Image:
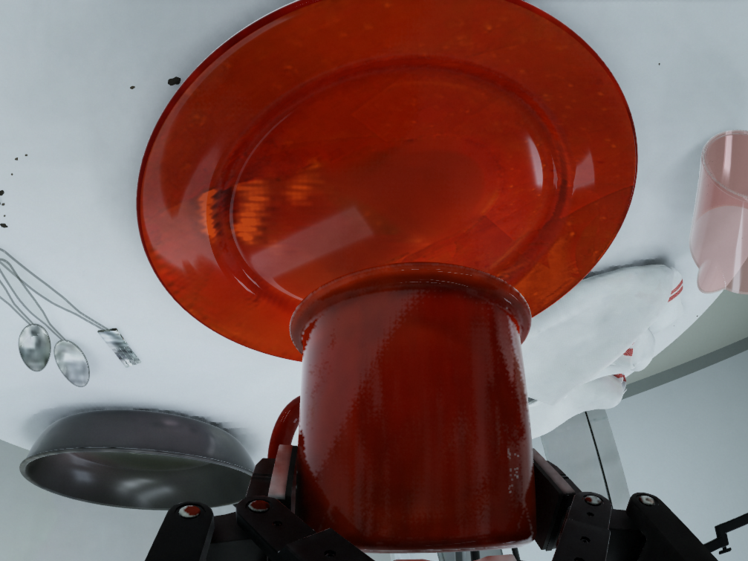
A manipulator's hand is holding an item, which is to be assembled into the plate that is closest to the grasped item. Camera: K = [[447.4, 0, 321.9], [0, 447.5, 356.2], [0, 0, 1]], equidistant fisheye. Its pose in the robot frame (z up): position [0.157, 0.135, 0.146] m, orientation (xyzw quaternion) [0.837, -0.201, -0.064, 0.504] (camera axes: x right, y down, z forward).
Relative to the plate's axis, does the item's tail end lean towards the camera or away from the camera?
Away
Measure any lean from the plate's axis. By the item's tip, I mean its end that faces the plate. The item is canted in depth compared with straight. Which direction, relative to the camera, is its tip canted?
Toward the camera
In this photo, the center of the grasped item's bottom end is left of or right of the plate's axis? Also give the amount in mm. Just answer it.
Left, 1 mm
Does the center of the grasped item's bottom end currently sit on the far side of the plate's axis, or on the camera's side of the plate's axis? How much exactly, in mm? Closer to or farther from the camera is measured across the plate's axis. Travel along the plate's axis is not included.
Camera's side, 18 mm
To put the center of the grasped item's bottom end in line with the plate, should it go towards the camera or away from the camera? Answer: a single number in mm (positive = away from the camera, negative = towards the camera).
18
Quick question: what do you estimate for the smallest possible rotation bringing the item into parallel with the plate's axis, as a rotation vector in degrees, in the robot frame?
[-1, 9, 0]
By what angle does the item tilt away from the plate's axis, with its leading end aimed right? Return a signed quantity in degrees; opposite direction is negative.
9
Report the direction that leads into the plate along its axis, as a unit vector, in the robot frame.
[0.00, 0.00, -1.00]
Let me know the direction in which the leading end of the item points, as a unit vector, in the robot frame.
[0.16, 0.02, -0.99]
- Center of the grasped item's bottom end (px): (410, 331)
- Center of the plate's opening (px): (388, 235)
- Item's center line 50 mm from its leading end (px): (415, 461)
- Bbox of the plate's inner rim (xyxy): [145, 5, 602, 352]
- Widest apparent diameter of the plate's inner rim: 462 px
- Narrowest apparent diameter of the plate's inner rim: 339 px
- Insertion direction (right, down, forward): [-0.10, -0.87, 0.48]
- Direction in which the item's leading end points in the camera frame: [0.04, -0.91, 0.41]
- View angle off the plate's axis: 47°
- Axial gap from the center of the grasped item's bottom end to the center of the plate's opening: 67 mm
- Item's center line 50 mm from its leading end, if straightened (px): (437, 457)
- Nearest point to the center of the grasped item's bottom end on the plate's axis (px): (417, 351)
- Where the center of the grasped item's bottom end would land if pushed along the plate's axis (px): (380, 211)
